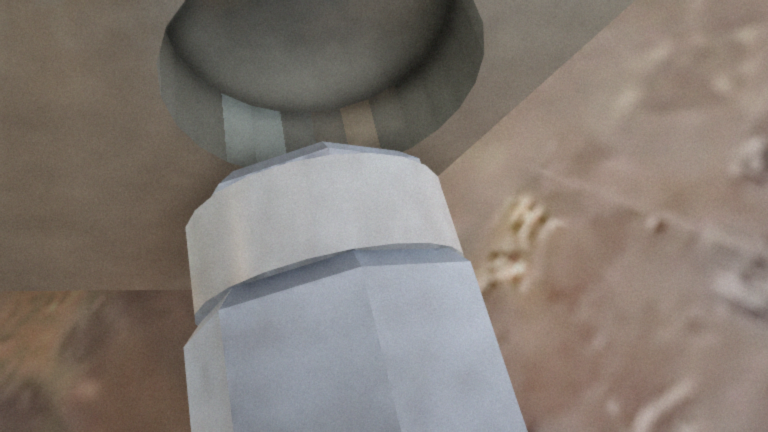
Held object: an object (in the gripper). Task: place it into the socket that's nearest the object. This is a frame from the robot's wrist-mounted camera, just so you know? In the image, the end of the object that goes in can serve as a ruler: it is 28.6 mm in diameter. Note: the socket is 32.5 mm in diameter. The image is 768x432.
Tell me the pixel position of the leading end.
(314, 198)
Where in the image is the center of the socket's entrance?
(331, 88)
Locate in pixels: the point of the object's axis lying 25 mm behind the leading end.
(364, 423)
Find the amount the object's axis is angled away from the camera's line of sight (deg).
64°
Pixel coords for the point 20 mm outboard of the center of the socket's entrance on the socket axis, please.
(369, 266)
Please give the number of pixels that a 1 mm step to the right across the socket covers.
9.7
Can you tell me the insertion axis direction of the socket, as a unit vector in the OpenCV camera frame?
[-0.21, -0.87, 0.44]
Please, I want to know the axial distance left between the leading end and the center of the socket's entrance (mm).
6.3 mm
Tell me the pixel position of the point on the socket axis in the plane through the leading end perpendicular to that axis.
(341, 137)
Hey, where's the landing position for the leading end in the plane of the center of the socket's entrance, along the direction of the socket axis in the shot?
(307, 154)
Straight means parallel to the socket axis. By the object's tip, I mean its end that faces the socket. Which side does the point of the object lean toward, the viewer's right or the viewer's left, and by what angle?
The viewer's left, 2°
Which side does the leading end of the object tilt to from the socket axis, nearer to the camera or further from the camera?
nearer
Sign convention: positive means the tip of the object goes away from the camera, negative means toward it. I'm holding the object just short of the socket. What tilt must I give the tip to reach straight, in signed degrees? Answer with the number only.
4
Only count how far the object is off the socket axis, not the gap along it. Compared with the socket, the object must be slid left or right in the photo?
Right
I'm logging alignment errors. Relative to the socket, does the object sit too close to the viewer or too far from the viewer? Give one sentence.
It sits too far from the viewer.
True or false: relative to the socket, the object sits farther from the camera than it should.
True
